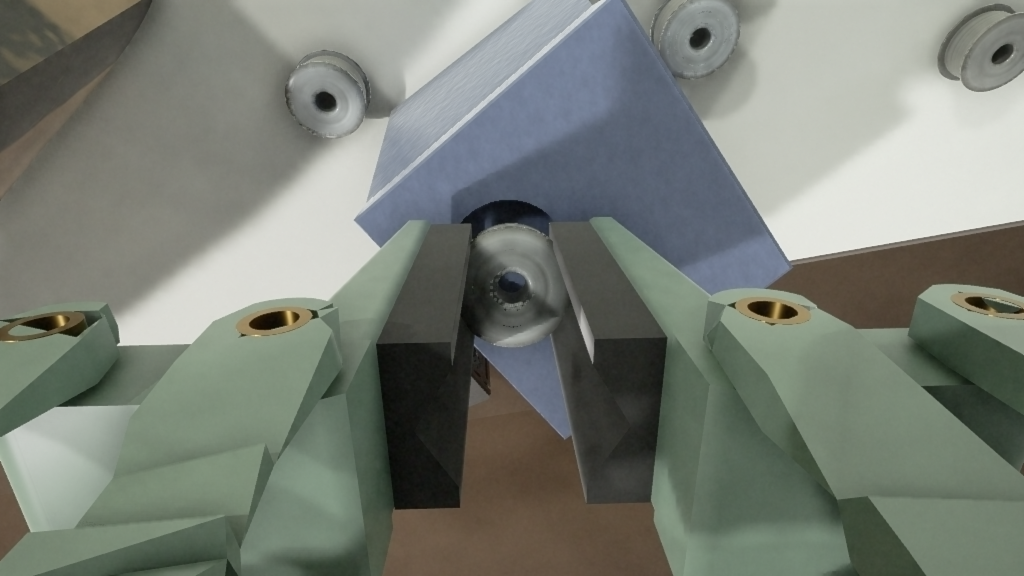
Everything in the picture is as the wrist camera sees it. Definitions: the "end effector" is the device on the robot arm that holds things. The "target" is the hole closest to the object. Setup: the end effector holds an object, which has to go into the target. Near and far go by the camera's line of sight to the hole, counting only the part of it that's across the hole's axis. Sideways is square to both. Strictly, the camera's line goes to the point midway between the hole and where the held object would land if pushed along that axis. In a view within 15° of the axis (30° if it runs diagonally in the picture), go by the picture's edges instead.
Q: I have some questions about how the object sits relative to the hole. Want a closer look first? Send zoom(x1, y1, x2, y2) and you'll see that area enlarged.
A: zoom(390, 140, 620, 370)
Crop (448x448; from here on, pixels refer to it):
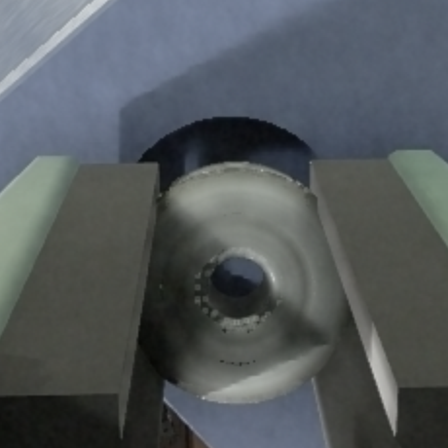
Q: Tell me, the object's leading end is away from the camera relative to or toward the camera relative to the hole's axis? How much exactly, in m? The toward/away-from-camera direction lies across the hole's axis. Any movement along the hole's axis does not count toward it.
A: away, 0.0018 m
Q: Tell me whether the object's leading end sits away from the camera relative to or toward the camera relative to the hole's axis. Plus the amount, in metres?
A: away, 0.0018 m
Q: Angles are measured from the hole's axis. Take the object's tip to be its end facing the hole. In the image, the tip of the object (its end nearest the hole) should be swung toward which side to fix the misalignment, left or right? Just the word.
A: left
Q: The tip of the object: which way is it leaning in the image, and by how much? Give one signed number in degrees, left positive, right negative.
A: -2°
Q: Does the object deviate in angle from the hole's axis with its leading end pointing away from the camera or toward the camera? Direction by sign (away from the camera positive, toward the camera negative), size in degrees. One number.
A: 11
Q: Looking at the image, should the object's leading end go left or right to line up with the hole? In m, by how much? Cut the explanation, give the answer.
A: right, 0.0007 m
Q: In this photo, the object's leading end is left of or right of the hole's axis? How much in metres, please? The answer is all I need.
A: left, 0.0007 m
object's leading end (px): (236, 269)
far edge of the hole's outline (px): (267, 331)
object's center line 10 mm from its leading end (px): (237, 286)
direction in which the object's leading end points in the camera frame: [-0.02, -0.17, 0.98]
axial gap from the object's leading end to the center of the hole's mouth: 0.0071 m
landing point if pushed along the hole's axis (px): (228, 248)
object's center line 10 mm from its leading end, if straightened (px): (249, 303)
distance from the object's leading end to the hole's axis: 0.0019 m
